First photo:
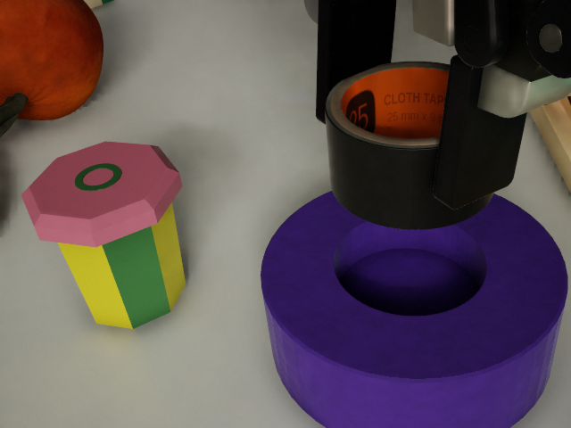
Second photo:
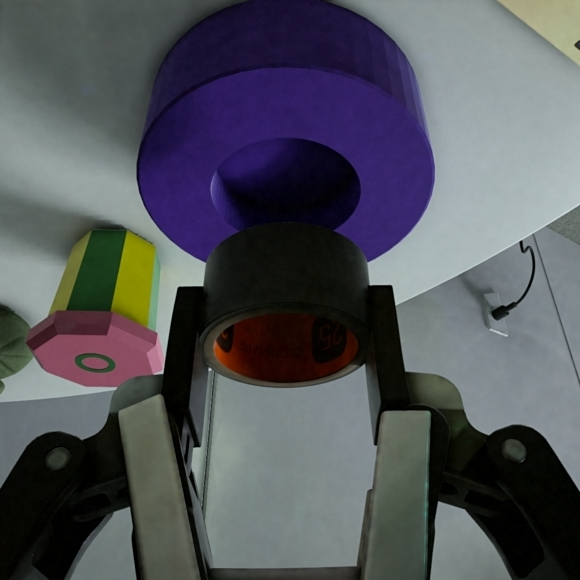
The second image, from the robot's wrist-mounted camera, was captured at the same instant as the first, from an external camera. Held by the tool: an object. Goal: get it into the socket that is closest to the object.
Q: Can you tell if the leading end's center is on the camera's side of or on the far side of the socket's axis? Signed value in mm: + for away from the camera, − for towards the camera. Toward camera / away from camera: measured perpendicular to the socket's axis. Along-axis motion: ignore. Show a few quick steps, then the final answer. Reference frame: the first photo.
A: The first photo: leading end at (411, 179), socket at (408, 260)
The second photo: leading end at (286, 273), socket at (285, 195)
Let g be the gap along the axis, d the offset away from the first photo's camera, and s the offset to the right in the first photo
s ≈ 0.4 mm
In the first photo it looks 23.3 mm out along the axis: 0.74 g + 0.67 d = 23.3
In the second photo it looks 22.4 mm out along the axis: 0.71 g - 0.45 d - 0.54 s = 22.4
Solving: g = 31.7 mm, d = -0.2 mm
=> -0.2

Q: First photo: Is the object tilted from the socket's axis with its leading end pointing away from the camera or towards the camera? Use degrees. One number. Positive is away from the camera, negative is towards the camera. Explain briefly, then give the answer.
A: If it were straight, the object would be seen about 55° from end-on
It's seen about 54° from end-on
Its rear end leans 55 - 54 = 1° towards the camera, so its leading end points away from the camera
=> +1
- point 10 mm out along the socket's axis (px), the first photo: (408, 236)
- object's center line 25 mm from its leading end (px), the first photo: (412, 102)
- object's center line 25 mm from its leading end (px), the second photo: (287, 350)
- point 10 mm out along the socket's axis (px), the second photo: (285, 218)
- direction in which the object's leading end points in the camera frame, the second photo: [-0.01, -0.82, 0.57]
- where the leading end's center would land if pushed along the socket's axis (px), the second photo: (287, 194)
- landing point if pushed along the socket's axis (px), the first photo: (409, 261)

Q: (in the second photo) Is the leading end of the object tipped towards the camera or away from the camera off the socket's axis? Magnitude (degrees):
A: 0°
